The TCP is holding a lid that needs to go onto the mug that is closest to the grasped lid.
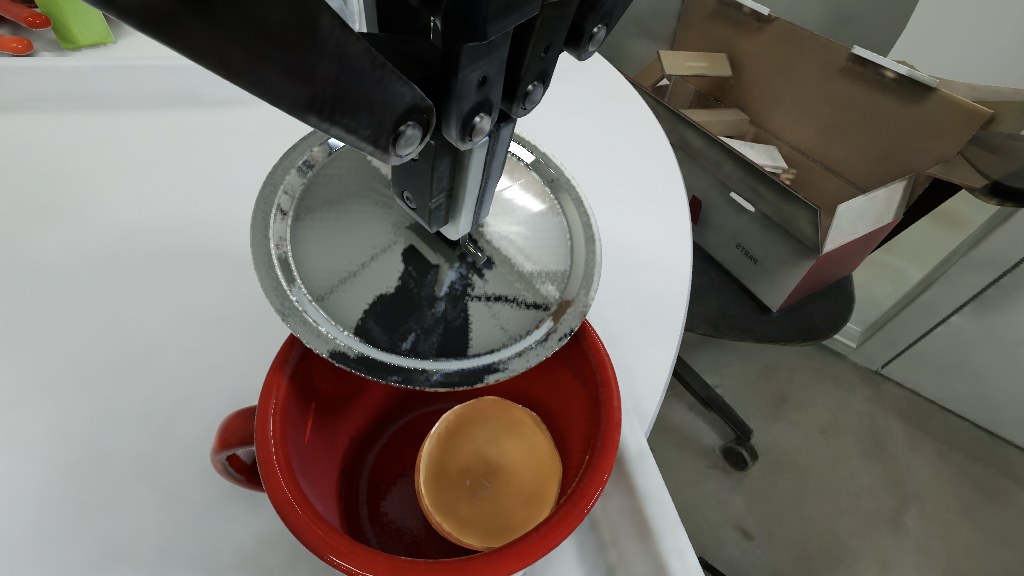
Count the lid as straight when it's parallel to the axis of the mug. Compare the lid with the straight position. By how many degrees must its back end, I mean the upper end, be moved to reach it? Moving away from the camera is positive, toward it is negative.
+12.3°
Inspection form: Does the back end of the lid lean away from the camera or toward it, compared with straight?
The back end leans 12.3° toward the camera.
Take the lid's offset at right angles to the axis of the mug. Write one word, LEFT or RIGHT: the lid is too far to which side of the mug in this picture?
LEFT
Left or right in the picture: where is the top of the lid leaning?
Right
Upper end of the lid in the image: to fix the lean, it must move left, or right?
left
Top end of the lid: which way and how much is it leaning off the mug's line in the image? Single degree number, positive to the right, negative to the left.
6.0°
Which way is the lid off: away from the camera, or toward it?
away
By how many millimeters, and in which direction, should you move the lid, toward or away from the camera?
44.1 mm toward the camera
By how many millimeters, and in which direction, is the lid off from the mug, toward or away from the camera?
44.1 mm away from the camera
